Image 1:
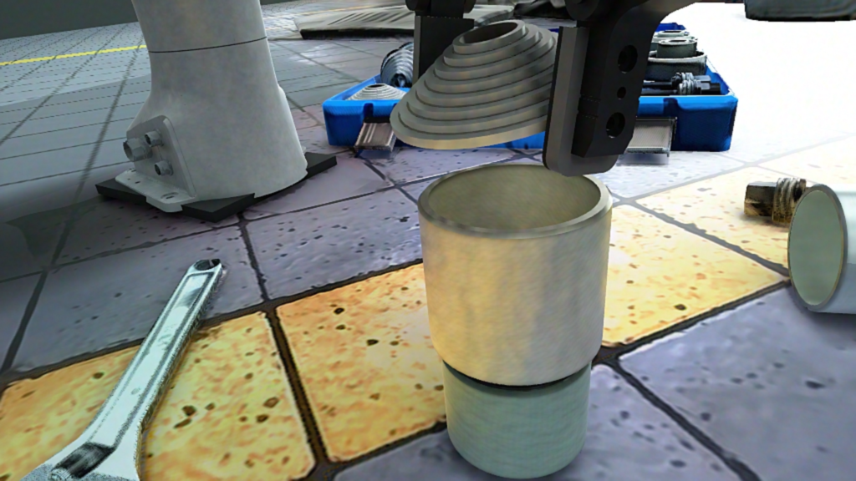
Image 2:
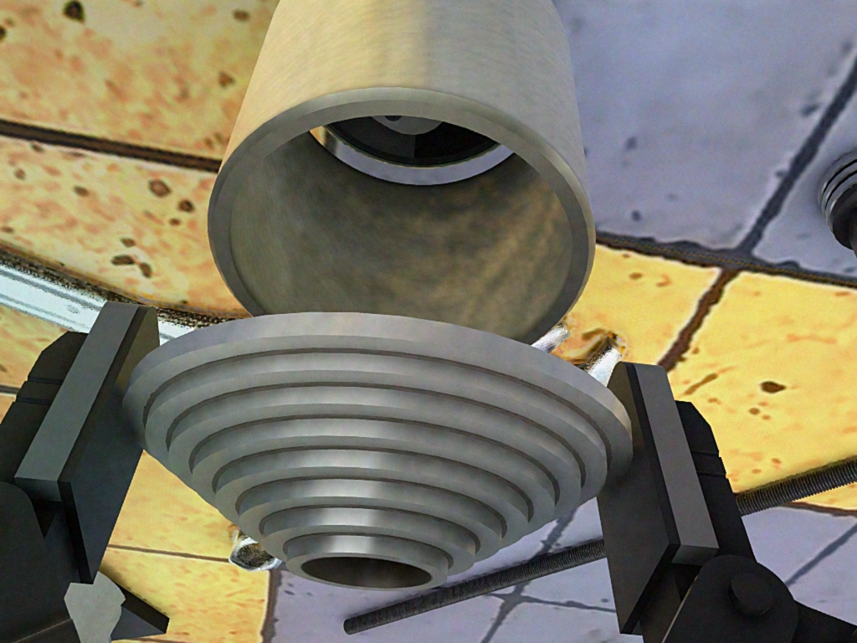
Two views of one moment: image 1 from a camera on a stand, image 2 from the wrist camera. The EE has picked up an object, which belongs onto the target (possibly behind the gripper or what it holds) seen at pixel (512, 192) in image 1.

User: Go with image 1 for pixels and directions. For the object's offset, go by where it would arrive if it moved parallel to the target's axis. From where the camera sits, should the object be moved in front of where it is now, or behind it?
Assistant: behind

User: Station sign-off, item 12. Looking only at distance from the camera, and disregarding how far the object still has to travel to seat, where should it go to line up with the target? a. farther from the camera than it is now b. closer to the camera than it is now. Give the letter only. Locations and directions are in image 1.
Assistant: a

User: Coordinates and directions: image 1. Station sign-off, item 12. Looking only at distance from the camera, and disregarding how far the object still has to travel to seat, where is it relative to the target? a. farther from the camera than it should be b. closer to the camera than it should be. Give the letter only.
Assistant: b

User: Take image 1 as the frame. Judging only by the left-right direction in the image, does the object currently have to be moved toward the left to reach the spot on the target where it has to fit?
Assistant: No

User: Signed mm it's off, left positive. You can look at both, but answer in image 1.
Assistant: 3 mm

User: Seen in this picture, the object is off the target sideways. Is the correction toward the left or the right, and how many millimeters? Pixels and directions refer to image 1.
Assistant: Toward the right, 3 mm

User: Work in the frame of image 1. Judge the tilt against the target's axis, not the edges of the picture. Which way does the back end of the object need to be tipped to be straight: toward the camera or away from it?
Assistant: The back end needs to be tipped away from the camera.

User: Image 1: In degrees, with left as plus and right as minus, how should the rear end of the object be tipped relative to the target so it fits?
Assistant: -10°

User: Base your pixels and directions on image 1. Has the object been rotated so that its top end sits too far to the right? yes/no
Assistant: no
